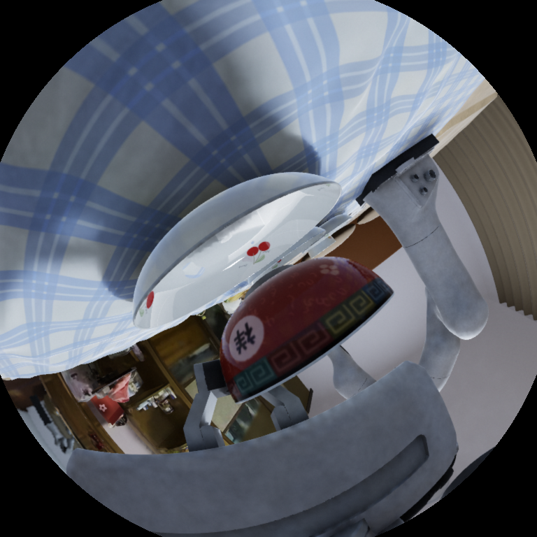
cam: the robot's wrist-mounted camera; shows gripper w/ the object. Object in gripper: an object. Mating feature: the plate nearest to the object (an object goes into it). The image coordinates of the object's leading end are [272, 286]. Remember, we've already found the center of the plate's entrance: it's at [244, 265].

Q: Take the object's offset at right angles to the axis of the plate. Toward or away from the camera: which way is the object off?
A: Toward the camera
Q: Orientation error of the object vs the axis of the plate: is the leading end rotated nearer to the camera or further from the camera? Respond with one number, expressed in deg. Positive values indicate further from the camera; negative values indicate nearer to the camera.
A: 22
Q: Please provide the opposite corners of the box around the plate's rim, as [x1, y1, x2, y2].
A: [136, 184, 339, 327]
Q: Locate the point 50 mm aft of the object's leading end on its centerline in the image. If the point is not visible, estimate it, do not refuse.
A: [314, 347]
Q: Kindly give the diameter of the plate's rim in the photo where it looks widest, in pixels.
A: 244 px
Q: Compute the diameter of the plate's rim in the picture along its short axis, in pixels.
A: 53 px
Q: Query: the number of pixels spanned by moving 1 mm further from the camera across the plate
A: 0.2
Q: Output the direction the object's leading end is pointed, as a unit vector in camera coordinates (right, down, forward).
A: [-0.52, -0.73, 0.45]
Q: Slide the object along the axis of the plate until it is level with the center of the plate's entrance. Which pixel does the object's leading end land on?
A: [250, 255]
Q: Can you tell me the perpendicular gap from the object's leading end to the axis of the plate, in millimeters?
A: 24.6 mm
